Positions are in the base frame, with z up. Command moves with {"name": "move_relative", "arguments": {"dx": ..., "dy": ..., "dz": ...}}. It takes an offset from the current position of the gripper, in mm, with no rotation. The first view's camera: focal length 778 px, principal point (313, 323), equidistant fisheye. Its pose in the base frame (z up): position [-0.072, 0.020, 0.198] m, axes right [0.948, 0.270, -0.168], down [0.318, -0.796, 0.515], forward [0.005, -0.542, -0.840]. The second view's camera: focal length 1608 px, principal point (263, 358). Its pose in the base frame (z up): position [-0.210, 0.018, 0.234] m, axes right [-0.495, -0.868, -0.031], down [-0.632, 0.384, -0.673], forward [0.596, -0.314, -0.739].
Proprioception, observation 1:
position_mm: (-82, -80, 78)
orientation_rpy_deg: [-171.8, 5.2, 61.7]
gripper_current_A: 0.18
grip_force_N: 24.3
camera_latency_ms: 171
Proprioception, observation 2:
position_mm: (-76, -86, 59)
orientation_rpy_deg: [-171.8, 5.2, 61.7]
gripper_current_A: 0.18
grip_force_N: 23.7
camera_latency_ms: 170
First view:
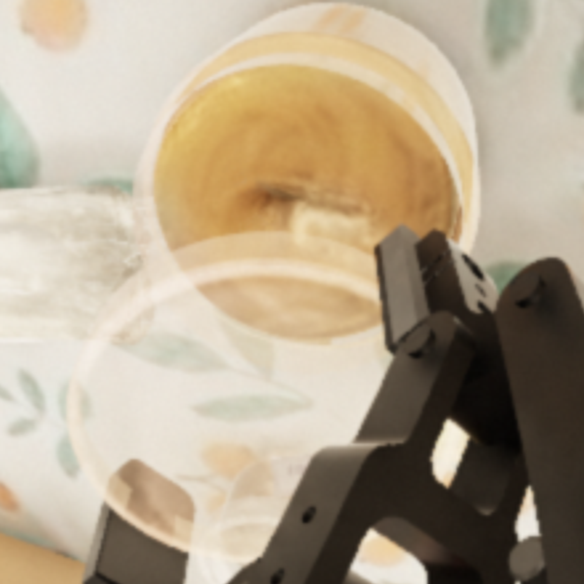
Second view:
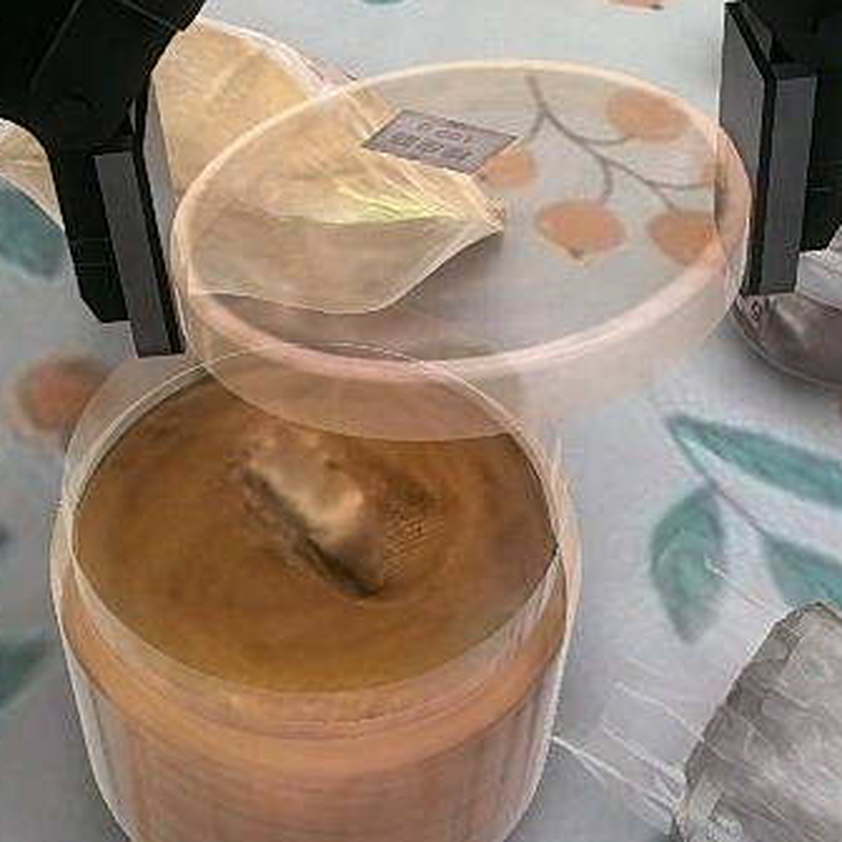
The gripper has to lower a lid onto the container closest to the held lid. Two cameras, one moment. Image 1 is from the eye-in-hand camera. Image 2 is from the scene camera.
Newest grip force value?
23.7 N
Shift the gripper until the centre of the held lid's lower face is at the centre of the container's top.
{"name": "move_relative", "arguments": {"dx": -8, "dy": 29, "dz": -35}}
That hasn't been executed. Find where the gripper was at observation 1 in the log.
(-82, -80, 78)
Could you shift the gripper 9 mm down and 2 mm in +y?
{"name": "move_relative", "arguments": {"dx": 0, "dy": 2, "dz": -9}}
